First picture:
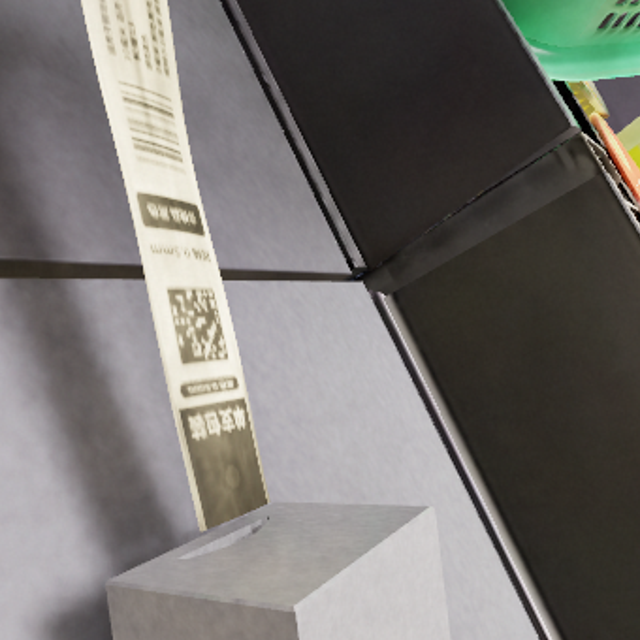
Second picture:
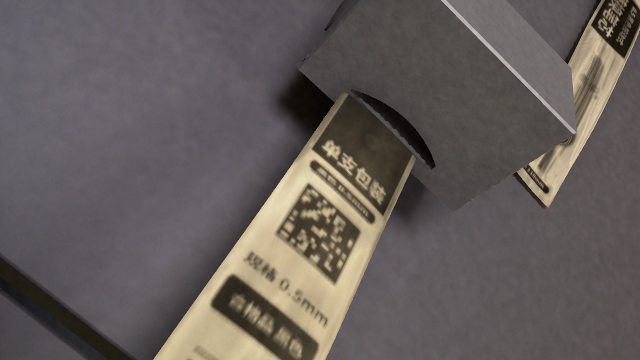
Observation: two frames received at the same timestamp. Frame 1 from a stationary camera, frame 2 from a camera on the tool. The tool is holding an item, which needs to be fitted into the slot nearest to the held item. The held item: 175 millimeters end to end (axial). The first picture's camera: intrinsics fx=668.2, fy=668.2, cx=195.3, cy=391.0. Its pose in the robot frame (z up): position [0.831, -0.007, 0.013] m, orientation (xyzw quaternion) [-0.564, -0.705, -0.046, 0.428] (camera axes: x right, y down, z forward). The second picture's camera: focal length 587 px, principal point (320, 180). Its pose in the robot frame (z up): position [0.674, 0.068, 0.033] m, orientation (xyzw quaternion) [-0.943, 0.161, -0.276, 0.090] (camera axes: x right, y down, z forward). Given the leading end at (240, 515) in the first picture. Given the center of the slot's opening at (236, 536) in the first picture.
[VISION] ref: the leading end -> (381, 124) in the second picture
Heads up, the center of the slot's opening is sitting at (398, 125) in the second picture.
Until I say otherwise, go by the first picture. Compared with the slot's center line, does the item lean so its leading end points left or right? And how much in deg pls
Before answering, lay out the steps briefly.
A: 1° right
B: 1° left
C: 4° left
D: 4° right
Leading end at (240, 515)
50 mm back along its center line: (192, 289)
If it were straight, that would be at (209, 283)
The difference has a component of 17.1 px left
At about 4.67 px/mm, that's 17.1 / 4.67 = 3.7 mm
Its back end leans asin(3.7 / 50) = 4° that way, so its leading end points right
Answer: D

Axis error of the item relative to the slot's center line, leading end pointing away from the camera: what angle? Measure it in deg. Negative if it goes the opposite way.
-5

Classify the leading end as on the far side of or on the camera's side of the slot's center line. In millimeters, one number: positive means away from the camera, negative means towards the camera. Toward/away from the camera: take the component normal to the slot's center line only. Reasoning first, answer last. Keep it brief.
The first picture: leading end at (240, 515), slot at (236, 536)
The second picture: leading end at (381, 124), slot at (398, 125)
Let g be the gap along the axis, d the offset away from the first picture's camera, and s the offset to the right in the first picture
s ≈ 1.3 mm
In the first picture it looks 4.2 mm out along the axis: 0.97 g + 0.26 d = 4.2
In the second picture it looks -4.1 mm across the axis (right is positive): -0.98 d - 0.19 s = -4.1
Solving: g = 3.3 mm, d = 3.9 mm
Answer: 3.9

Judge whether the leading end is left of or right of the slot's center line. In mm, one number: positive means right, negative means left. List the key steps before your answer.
Leading end at (240, 515), slot at (236, 536)
Gap along the axis ≈ 3.3 mm
Pushed straight in, it lands at (242, 530)
Its miss has a component of 6.1 px right
Scale that way ≈ 4.73 px/mm
Offset = 6.1 / 4.73 = 1.3 mm
Answer: 1.3
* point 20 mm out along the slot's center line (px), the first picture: (224, 442)
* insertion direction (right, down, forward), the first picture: [0.13, 0.99, 0.04]
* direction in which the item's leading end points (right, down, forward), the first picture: [0.20, 0.98, -0.04]
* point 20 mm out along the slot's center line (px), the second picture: (382, 166)
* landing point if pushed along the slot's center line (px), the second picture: (384, 118)
